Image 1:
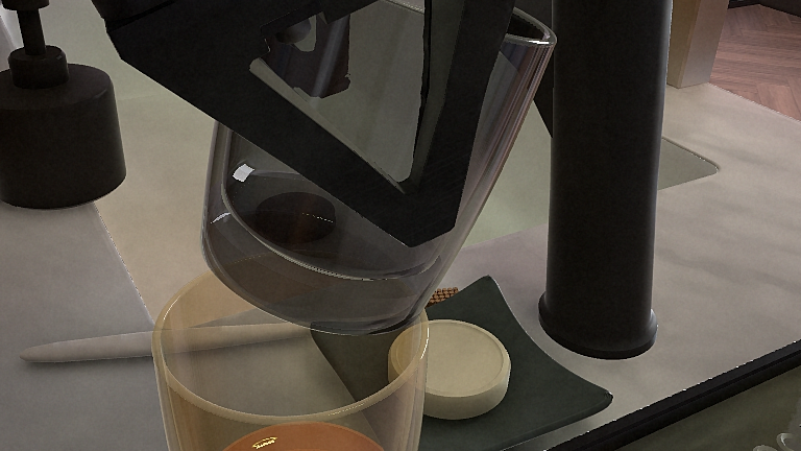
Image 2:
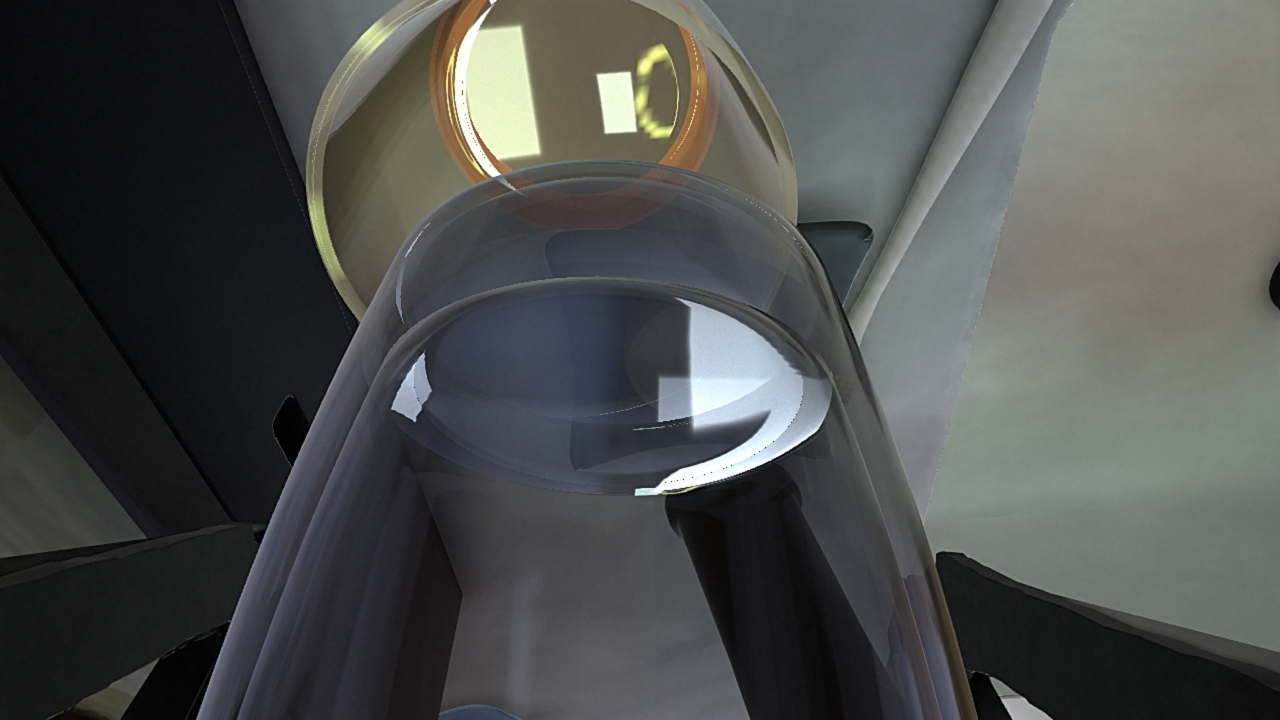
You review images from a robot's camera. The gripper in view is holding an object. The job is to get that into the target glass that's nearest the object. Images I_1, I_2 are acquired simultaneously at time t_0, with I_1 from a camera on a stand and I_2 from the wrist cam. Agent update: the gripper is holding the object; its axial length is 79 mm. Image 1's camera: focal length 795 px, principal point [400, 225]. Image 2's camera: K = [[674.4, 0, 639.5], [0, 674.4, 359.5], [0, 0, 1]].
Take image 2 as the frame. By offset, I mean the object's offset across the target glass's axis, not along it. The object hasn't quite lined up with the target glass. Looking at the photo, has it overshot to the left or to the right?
It has overshot to the right.

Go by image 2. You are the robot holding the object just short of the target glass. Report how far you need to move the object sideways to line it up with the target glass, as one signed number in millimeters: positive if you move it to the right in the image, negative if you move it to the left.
-9 mm

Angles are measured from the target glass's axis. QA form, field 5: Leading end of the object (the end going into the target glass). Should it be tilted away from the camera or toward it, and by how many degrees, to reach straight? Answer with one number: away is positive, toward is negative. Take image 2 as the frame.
18°

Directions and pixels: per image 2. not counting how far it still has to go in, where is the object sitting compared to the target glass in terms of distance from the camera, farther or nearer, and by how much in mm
farther, 8 mm

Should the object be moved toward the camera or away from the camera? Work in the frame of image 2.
toward the camera
